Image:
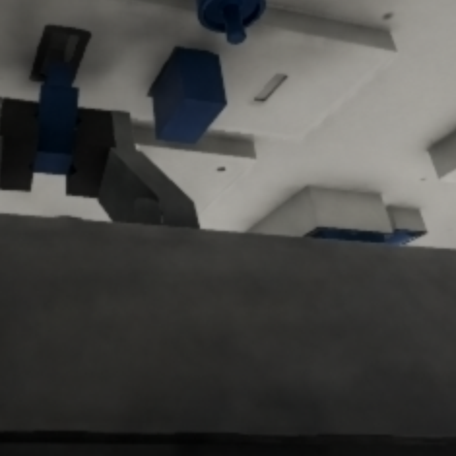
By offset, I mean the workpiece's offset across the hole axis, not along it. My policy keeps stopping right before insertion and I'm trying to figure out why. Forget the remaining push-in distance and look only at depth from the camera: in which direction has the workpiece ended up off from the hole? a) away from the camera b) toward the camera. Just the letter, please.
a

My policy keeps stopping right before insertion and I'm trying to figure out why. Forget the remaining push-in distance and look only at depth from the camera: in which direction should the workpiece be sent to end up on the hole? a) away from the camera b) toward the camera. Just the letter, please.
b

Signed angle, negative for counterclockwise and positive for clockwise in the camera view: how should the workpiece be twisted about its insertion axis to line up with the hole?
5°

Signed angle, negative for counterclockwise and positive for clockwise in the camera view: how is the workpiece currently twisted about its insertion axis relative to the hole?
-5°

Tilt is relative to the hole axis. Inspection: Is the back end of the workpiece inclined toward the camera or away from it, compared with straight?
The back end is inclined 5° toward the camera.

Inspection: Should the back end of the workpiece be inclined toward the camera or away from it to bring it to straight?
The back end should be inclined 5° away from the camera.

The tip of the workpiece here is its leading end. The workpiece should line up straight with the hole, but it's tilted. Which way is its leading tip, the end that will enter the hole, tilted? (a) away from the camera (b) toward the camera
a
